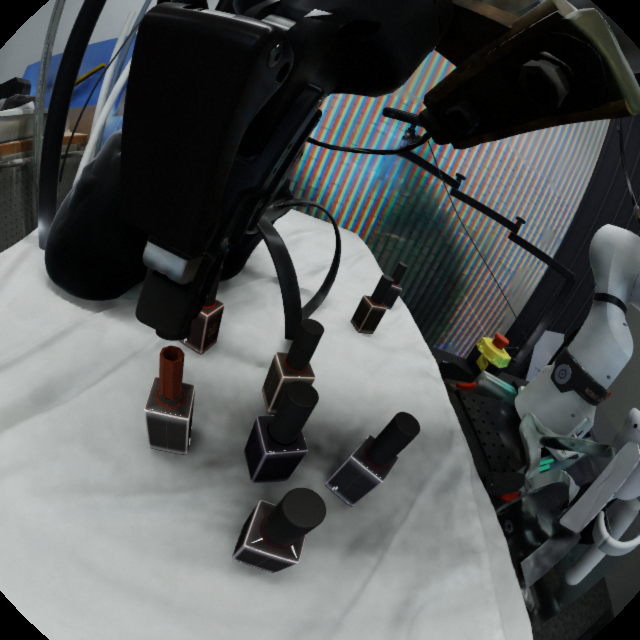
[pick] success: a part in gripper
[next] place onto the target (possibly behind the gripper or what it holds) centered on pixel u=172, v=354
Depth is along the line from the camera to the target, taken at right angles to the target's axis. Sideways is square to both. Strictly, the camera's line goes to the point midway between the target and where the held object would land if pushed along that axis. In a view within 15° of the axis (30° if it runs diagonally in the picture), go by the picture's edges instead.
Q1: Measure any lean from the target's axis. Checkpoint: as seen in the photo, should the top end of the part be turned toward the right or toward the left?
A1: right
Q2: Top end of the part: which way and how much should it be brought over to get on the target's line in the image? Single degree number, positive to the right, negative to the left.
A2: 3.9°
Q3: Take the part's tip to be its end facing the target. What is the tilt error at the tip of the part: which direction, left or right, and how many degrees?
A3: Right, 3.9°
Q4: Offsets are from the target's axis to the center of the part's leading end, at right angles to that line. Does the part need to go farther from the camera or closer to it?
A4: Farther from the camera, by 2.6 mm.
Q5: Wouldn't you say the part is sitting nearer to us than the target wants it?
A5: Yes
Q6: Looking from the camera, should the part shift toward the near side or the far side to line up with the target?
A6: Far side
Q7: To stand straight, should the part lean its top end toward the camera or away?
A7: toward
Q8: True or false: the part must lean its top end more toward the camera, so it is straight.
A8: True
